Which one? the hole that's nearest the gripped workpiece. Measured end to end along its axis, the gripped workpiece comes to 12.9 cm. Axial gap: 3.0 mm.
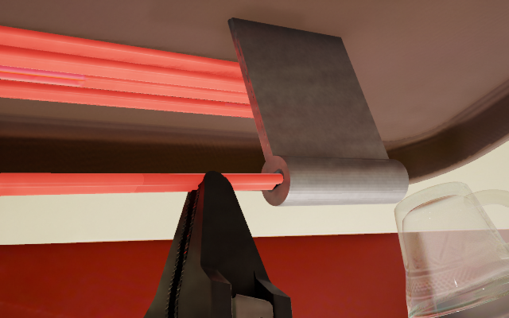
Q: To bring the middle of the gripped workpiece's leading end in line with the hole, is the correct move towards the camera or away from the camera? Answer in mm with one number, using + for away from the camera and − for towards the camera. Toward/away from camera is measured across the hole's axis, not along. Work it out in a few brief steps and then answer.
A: Leading end at (275, 181), hole at (274, 180)
Gap along the axis ≈ 3.0 mm
Pushed straight in, it lands at (284, 181)
Its miss has a component of 9.3 px towards the camera
Scale that way ≈ 2.17 px/mm
Offset = 9.3 / 2.17 = 4.3 mm
Final answer: +4.3
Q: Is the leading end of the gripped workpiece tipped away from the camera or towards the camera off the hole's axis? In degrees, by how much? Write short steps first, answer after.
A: Leading end at (275, 181)
50 mm back along its center line: (108, 183)
If it were straight, that would be at (94, 180)
The difference has a component of 11.3 px towards the camera
At about 1.62 px/mm, that's 11.3 / 1.62 = 7.0 mm
Its tail end leans asin(7.0 / 50) = 8° that way, so its leading end points away from the camera
Final answer: away, 8°
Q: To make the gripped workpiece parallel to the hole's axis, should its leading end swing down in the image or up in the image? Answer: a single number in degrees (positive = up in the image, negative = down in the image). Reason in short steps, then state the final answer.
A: Leading end at (275, 181)
50 mm back along its center line: (108, 183)
If it were straight, that would be at (94, 180)
The difference has a component of 2.6 px down in the image
At about 4.57 px/mm, that's 2.6 / 4.57 = 0.6 mm
Its tail end leans asin(0.6 / 50) = 1° that way, so its leading end points up in the image
Final answer: -1
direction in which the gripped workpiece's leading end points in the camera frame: [0.74, 0.02, 0.67]
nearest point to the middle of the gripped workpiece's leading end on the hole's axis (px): (266, 180)
